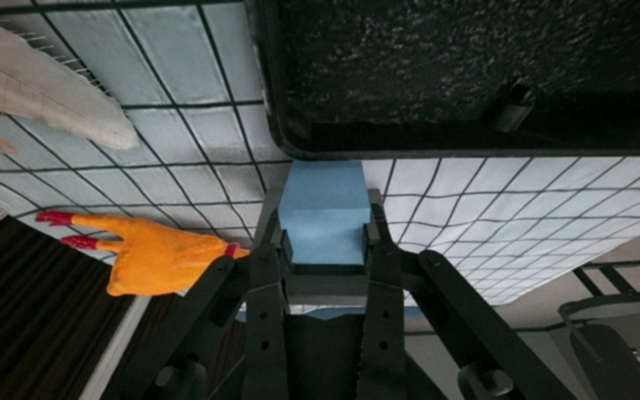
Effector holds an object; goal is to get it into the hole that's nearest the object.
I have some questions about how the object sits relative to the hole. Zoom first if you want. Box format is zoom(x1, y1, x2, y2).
zoom(240, 140, 390, 290)
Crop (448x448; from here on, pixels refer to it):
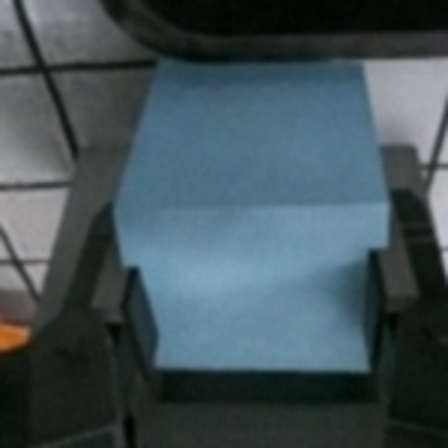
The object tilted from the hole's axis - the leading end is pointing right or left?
Right
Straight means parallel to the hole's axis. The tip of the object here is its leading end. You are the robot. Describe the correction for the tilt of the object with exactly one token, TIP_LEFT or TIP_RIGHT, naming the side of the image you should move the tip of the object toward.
TIP_LEFT
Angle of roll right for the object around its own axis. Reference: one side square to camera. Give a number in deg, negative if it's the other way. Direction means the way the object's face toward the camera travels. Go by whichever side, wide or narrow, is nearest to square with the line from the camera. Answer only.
-4
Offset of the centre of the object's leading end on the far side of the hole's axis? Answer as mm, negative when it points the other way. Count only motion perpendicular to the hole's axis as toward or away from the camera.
+2.7
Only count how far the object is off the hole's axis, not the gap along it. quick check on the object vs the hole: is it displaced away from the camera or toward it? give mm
away from the camera, 2.7 mm
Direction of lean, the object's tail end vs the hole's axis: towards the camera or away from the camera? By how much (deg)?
Away, 8 degrees
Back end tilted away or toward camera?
away
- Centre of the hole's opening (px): [263, 300]
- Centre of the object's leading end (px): [262, 278]
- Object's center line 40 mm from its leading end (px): [256, 150]
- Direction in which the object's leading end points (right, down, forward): [0.06, 0.76, 0.65]
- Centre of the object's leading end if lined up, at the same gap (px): [263, 288]
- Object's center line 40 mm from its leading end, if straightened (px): [263, 168]
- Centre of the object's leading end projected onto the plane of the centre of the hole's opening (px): [261, 291]
